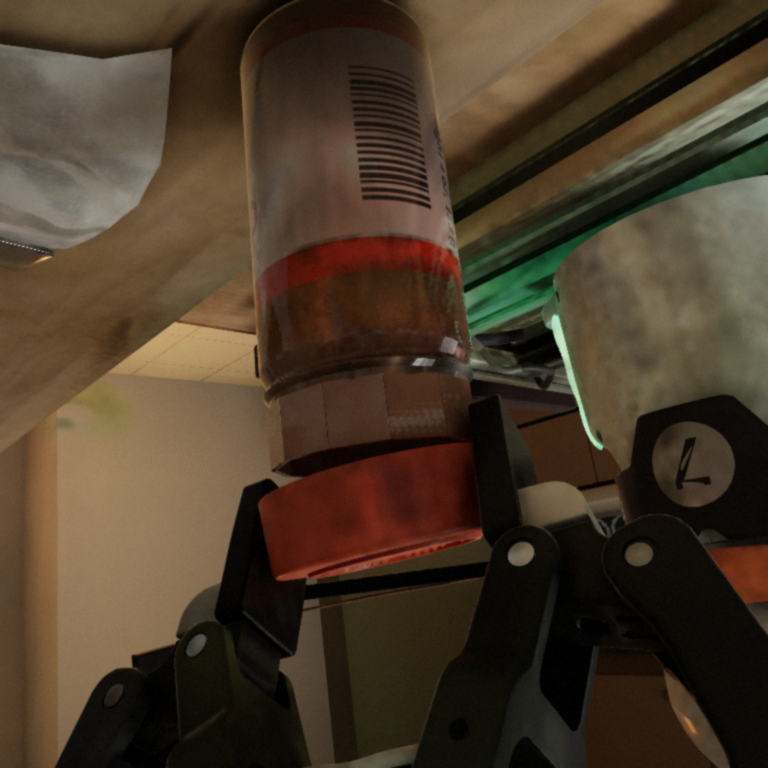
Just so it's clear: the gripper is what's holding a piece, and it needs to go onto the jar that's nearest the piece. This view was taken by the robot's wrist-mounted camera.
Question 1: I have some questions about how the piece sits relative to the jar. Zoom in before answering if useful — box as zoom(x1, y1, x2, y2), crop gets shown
zoom(170, 260, 610, 700)
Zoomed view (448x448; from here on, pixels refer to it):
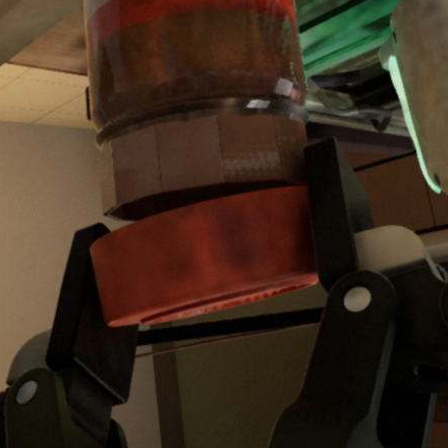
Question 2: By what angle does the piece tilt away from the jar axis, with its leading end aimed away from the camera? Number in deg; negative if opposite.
2
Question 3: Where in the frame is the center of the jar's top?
x=211, y=203
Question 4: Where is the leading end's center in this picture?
x=213, y=222
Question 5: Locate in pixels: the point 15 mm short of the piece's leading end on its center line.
x=228, y=288
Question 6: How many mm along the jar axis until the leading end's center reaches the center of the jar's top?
5.0 mm
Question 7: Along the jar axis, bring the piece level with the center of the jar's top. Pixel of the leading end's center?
x=210, y=200
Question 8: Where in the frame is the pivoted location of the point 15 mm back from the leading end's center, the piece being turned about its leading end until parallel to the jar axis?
x=221, y=289
